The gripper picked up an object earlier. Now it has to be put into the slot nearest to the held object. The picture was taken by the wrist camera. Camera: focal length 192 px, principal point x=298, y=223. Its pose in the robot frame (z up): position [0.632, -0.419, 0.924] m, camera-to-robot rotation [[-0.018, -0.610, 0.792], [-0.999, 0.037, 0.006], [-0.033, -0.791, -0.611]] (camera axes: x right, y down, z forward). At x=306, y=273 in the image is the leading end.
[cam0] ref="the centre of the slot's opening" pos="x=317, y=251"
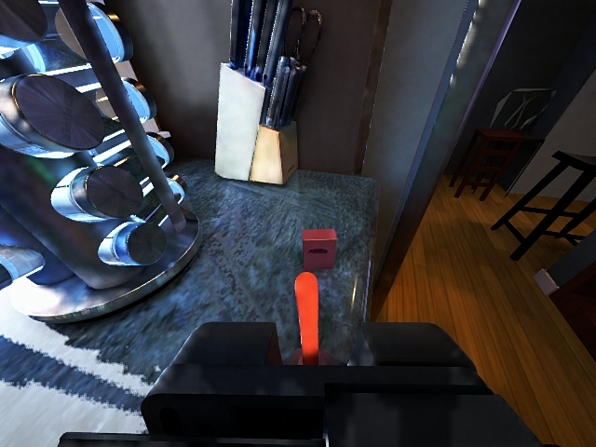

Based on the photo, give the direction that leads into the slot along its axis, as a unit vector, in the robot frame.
[1.00, 0.00, 0.00]
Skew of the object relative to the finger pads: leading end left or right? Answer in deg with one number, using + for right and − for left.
-3
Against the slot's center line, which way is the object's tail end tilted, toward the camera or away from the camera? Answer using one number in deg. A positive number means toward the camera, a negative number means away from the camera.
0
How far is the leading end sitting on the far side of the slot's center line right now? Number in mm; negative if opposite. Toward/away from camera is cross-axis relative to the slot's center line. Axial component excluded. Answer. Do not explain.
-4.4
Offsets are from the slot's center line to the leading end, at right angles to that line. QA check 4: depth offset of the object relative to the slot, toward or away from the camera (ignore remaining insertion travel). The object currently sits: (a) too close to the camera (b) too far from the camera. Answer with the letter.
a
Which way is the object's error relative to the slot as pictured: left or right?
Left
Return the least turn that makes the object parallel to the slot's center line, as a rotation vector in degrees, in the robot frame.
[0, 0, 0]
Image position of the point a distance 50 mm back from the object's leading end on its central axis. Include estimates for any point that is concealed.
x=309, y=323
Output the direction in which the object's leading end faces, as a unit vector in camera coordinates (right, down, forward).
[-0.02, -0.62, 0.79]
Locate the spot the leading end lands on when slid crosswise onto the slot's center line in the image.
x=321, y=274
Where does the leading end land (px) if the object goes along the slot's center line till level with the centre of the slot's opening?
x=304, y=249
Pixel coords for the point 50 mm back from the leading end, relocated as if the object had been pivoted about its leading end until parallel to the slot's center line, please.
x=309, y=322
